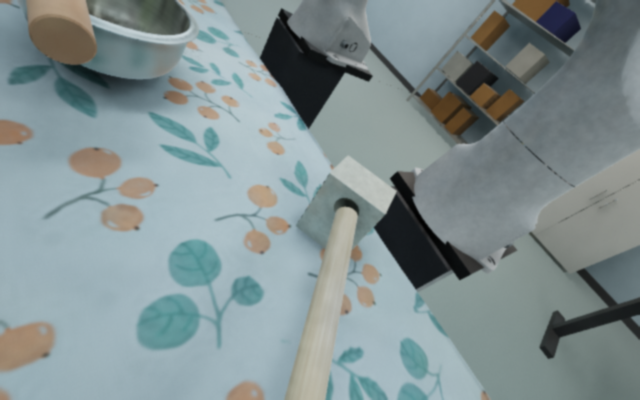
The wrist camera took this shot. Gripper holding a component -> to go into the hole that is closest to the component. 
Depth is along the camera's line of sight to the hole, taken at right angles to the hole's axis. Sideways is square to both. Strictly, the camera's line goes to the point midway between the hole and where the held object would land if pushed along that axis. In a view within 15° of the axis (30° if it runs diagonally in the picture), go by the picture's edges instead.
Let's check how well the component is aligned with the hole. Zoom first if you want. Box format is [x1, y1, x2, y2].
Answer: [290, 150, 420, 280]
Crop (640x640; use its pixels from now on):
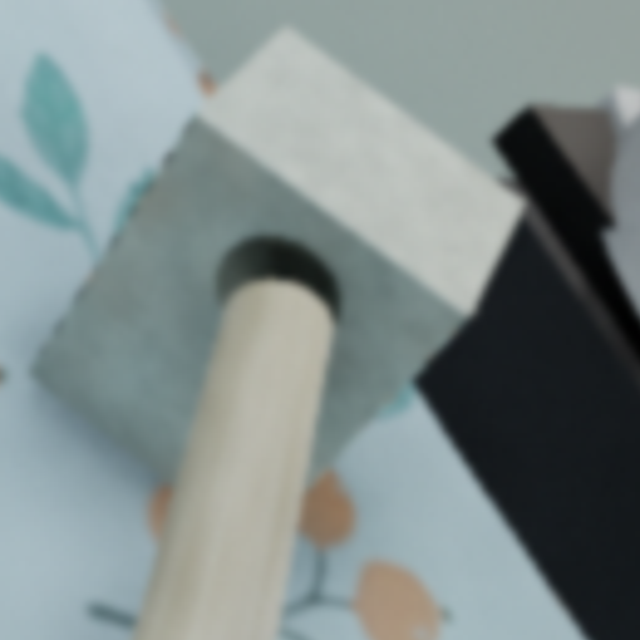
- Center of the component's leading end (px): (278,319)
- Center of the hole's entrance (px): (277,295)
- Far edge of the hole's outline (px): (246,338)
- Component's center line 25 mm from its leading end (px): (252,432)
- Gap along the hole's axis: 1.4 cm
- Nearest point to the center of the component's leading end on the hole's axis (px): (247,337)
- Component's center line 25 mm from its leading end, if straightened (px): (217,407)
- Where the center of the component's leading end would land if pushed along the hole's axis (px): (307,278)
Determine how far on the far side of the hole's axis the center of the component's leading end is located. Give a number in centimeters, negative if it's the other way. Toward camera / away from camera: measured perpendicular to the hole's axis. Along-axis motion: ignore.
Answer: -0.6
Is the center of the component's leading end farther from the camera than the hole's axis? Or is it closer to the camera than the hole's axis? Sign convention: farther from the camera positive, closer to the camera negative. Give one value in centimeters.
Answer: -0.6
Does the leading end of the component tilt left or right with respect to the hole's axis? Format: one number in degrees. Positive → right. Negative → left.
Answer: -14
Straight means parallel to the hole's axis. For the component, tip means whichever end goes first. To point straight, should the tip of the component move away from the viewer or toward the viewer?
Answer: away
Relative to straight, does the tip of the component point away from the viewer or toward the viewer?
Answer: toward
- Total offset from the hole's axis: 0.7 cm
